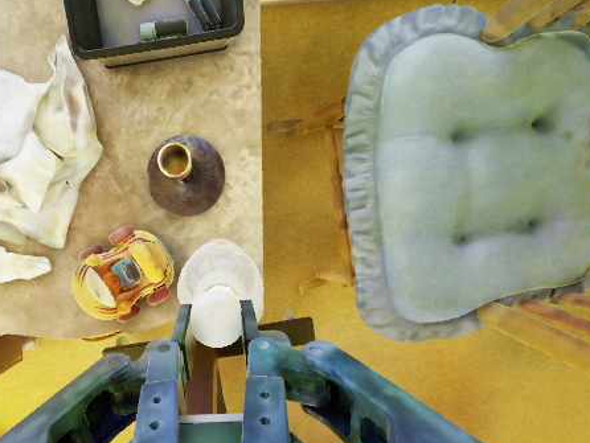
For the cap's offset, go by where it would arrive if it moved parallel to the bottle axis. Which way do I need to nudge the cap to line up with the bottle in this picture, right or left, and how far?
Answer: Right, 1.7 mm
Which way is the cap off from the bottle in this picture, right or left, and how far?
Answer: Left, 1.7 mm
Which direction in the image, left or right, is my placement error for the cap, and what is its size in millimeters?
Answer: Left, 1.7 mm
